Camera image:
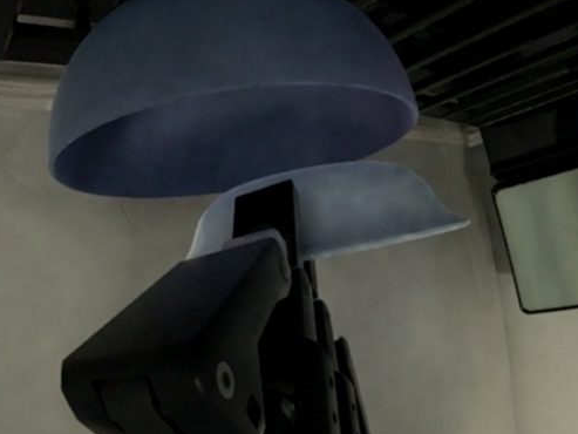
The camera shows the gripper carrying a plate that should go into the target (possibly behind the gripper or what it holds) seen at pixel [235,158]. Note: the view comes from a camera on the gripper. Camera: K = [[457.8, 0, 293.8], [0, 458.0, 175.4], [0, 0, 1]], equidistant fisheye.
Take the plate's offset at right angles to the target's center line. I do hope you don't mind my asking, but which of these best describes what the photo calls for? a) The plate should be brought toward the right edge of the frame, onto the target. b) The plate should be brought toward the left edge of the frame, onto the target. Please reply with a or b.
b
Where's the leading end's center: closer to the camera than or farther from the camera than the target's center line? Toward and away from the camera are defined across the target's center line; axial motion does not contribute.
farther
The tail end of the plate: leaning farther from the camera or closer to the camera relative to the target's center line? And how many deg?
farther, 2 deg
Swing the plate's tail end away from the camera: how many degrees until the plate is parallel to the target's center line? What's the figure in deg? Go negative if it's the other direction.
-2
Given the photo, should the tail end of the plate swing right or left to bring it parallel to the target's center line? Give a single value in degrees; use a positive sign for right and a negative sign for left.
0
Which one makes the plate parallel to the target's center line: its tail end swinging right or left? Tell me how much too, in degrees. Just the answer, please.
0 deg
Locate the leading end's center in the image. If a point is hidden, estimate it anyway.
[307, 178]
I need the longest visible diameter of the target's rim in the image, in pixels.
365 px
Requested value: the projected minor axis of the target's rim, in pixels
99 px
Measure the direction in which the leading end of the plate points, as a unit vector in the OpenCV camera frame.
[-0.17, -0.97, 0.15]
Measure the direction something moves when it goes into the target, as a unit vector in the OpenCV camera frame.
[-0.17, -0.97, 0.18]
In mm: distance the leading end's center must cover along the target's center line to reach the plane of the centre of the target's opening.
14.0 mm
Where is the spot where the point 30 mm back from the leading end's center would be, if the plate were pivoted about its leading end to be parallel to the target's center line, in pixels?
[318, 242]
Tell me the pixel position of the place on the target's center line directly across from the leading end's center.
[240, 188]
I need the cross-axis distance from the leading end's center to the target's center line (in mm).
31.5 mm
